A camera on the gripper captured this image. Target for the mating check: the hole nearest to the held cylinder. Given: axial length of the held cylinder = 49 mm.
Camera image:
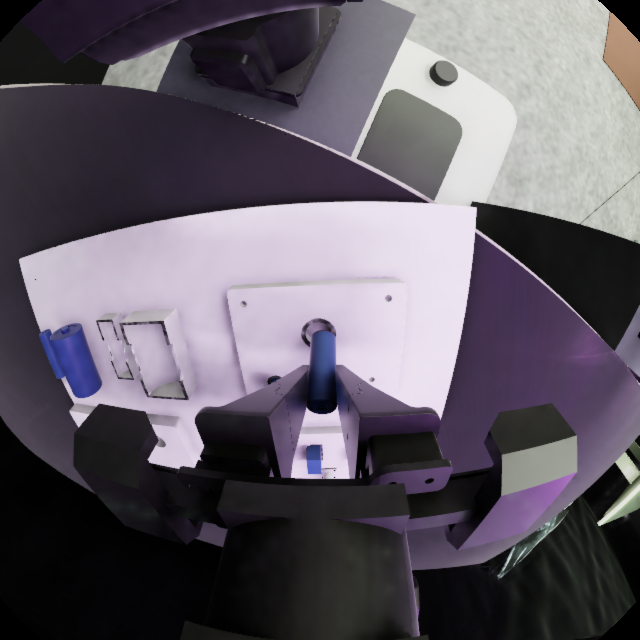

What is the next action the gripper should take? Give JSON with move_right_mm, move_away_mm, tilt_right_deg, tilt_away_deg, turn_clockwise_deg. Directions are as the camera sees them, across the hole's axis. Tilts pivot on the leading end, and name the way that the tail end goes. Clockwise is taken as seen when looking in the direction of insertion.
{"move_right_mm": -3.1, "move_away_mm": 0.3, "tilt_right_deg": 1, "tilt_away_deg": -18, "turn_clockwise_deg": 0}

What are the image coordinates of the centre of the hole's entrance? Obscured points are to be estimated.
x=318, y=334

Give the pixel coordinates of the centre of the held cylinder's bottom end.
x=323, y=338

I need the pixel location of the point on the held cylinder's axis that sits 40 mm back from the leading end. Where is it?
x=322, y=393

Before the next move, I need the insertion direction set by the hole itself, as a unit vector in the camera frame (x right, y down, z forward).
[0.00, -0.43, 0.90]

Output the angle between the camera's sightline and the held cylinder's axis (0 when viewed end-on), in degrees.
47°

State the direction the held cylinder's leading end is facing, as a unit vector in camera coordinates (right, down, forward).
[0.03, -0.69, 0.72]

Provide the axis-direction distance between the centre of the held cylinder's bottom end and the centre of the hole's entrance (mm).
5.8 mm

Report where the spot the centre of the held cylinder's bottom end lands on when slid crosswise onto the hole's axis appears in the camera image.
x=318, y=338

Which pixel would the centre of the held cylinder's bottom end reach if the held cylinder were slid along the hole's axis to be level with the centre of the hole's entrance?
x=323, y=333
